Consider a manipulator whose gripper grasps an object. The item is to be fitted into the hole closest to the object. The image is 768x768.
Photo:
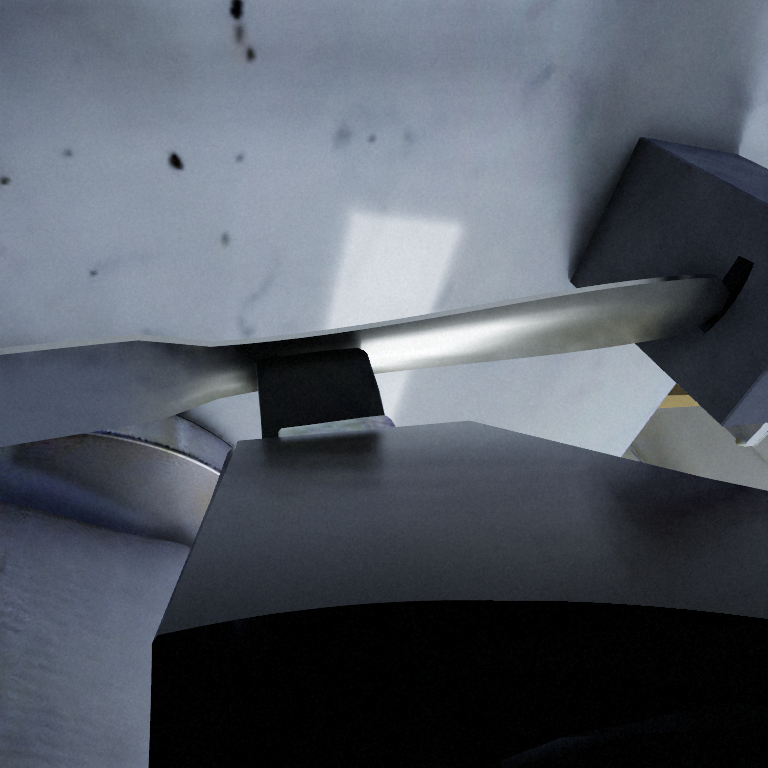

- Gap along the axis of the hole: 4 mm
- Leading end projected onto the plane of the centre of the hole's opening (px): (730, 302)
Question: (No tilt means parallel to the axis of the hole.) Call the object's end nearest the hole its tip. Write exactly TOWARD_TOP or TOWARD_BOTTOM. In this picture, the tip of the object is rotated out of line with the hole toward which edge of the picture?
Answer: TOWARD_TOP
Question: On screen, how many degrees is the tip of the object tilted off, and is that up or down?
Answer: 7.7°, up
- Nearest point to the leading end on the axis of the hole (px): (714, 296)
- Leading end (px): (720, 302)
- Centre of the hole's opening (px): (724, 296)
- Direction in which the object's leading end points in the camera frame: [0.95, -0.15, 0.27]
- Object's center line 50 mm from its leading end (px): (542, 326)
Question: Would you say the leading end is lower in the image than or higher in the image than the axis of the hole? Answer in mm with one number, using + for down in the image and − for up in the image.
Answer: 1
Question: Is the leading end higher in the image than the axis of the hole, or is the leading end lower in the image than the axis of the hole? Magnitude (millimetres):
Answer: Lower, 1 mm
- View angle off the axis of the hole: 36.5°
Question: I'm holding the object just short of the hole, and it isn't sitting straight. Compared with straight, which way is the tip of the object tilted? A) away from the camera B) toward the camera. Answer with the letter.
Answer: B
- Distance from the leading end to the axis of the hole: 2 mm
